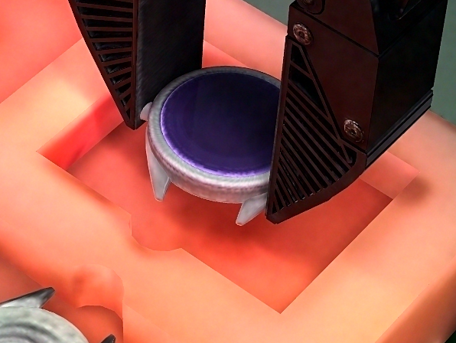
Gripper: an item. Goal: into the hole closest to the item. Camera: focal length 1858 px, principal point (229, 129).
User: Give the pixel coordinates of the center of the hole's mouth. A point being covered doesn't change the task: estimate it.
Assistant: (227, 161)
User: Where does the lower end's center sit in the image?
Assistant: (228, 149)
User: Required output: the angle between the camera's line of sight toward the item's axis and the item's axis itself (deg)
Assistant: 42
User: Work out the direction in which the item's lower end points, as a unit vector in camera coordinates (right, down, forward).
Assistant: [-0.08, 0.68, 0.73]
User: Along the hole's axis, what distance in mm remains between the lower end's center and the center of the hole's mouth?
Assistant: 3.5 mm
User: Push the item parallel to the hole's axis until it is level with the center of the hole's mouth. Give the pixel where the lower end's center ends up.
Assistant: (228, 158)
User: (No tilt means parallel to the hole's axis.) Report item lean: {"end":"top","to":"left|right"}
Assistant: {"end":"top","to":"right"}
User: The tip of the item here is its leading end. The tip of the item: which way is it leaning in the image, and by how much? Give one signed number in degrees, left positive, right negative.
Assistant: 4°
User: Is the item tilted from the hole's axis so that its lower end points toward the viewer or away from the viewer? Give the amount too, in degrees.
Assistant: 1° away
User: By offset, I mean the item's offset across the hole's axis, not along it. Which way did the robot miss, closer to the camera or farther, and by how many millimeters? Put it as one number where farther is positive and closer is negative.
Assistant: +1.0 mm
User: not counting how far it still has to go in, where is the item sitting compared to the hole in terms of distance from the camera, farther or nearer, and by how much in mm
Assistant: farther, 1.0 mm
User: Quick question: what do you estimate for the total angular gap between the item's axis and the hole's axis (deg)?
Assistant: 4
